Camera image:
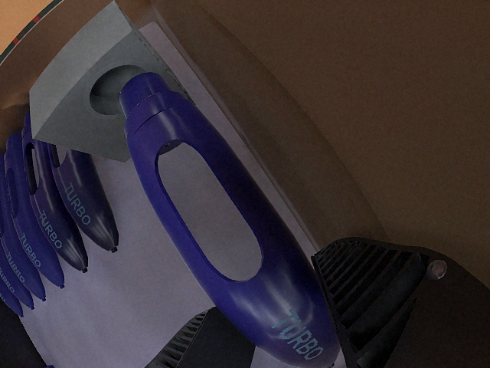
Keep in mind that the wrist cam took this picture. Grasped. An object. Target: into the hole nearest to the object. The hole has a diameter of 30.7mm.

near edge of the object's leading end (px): (135, 74)
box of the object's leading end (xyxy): [118, 70, 164, 109]
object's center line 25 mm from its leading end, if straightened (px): (162, 127)
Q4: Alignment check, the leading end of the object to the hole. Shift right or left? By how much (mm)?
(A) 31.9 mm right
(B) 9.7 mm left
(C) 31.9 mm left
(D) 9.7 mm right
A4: B
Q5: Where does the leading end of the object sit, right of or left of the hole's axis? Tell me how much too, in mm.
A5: 9.7 mm right
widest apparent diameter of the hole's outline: 65 px
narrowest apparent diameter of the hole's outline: 44 px
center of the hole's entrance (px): (120, 91)
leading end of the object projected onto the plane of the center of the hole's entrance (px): (140, 87)
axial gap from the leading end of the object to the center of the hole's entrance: 2.7 mm
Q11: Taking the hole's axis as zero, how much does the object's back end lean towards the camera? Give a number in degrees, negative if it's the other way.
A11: 1
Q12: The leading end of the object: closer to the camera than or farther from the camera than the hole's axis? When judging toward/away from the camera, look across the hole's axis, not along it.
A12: farther
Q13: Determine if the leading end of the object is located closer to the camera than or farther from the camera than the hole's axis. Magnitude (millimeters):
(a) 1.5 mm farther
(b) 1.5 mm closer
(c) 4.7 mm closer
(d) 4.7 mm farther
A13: d
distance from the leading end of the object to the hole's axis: 10.8 mm
